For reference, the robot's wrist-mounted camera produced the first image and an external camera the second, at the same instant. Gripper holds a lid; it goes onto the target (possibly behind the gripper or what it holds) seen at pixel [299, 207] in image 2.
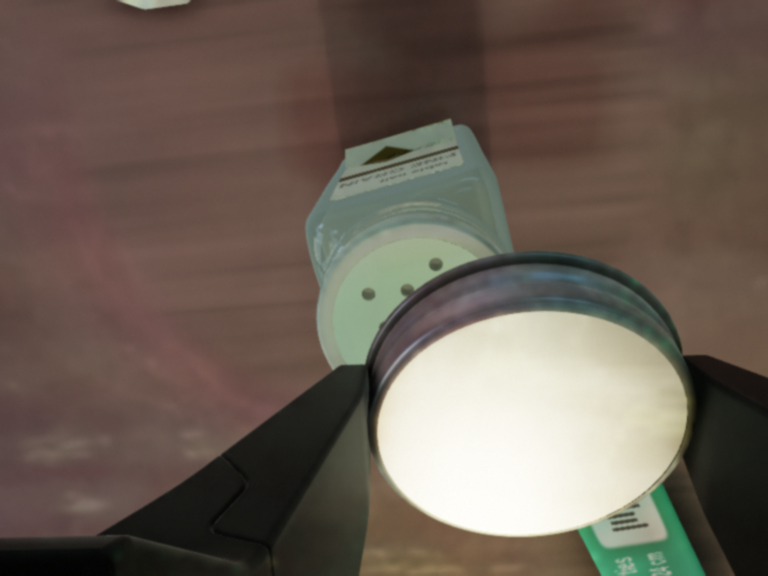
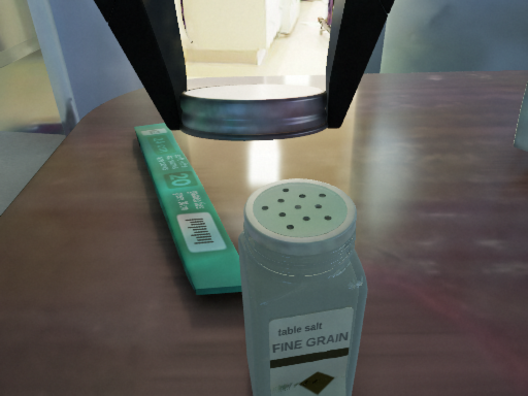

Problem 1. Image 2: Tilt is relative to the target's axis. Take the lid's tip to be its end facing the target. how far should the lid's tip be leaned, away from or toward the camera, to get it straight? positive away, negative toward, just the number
+14°
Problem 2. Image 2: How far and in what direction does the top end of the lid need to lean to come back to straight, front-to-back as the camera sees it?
14° toward the camera
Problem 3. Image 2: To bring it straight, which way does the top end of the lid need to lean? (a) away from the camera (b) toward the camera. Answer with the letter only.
b
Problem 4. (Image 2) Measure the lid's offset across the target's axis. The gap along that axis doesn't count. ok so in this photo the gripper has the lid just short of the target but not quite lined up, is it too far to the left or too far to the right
too far to the left
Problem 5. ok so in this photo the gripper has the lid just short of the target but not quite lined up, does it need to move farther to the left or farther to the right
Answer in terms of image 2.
farther to the right
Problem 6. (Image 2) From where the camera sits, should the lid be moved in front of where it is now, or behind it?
behind
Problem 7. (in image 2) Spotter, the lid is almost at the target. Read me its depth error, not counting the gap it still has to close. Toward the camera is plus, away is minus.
+2.8 mm
